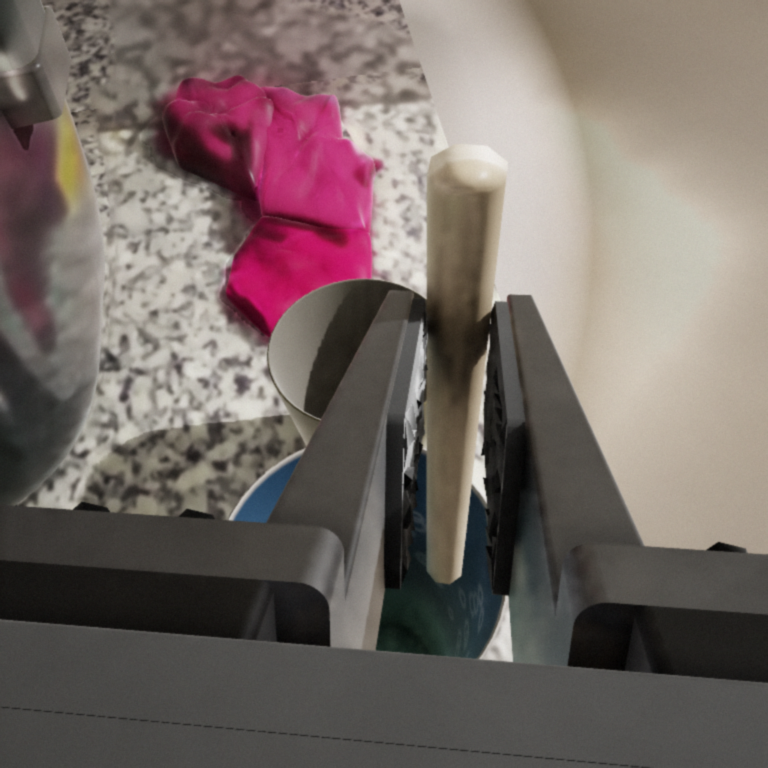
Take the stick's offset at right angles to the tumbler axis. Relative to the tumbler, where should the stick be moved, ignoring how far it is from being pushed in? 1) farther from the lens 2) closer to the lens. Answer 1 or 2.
1
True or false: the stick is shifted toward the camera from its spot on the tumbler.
True
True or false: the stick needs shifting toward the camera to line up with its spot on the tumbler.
False
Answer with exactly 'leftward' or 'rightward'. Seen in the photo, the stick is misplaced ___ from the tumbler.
rightward
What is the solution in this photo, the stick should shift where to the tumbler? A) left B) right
A
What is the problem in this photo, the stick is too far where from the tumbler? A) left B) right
B
